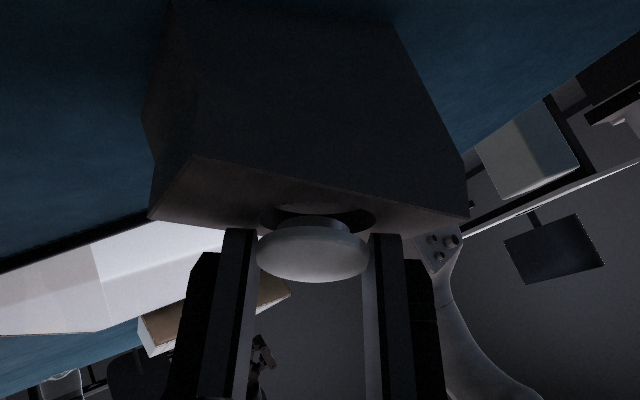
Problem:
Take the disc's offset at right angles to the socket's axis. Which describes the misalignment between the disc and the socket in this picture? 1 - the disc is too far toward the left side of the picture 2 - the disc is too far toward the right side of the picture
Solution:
1

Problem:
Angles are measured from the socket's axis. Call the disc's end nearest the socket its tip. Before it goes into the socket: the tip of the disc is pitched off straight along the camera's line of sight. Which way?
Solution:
Away from the lens

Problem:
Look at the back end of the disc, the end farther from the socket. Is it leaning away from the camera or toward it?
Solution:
Toward it

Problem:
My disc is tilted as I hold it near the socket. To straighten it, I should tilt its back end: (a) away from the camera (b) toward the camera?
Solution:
a
